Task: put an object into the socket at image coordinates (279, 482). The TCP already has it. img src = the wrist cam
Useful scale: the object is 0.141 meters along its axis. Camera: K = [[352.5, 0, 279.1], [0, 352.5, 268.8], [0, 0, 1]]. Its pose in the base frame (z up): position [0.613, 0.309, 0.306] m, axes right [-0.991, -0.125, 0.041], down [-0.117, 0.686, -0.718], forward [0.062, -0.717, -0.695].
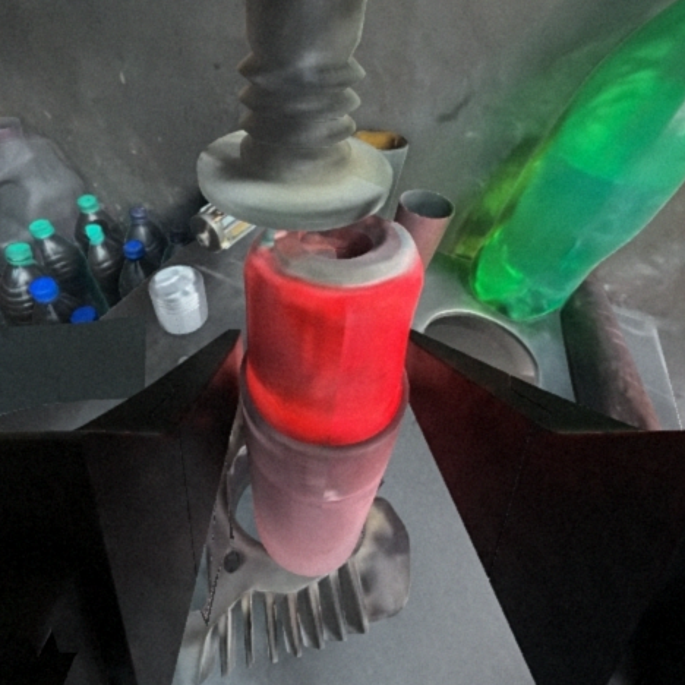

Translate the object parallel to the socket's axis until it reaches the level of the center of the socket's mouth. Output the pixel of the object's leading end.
(306, 511)
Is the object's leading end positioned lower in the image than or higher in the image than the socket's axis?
Lower
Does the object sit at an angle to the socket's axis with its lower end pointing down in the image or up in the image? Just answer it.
Down
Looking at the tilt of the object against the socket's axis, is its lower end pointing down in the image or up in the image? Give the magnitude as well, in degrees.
8° down
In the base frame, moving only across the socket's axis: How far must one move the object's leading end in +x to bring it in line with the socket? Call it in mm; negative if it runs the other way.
14
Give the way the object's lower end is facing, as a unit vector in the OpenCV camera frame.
[0.00, 0.81, 0.59]
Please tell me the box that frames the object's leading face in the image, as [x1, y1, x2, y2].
[255, 455, 360, 576]
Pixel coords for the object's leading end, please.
(307, 508)
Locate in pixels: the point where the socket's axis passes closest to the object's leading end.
(279, 479)
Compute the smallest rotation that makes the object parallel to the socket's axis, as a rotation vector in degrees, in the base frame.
[-8, -3, 0]
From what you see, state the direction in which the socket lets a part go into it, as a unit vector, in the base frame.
[0.00, 0.00, -1.00]
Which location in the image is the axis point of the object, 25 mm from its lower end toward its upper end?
(310, 483)
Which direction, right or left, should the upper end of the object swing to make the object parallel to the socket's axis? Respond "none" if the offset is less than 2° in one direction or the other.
Right
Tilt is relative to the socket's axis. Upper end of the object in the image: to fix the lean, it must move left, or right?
right
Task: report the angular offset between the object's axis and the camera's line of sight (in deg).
20
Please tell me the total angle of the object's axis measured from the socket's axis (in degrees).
8
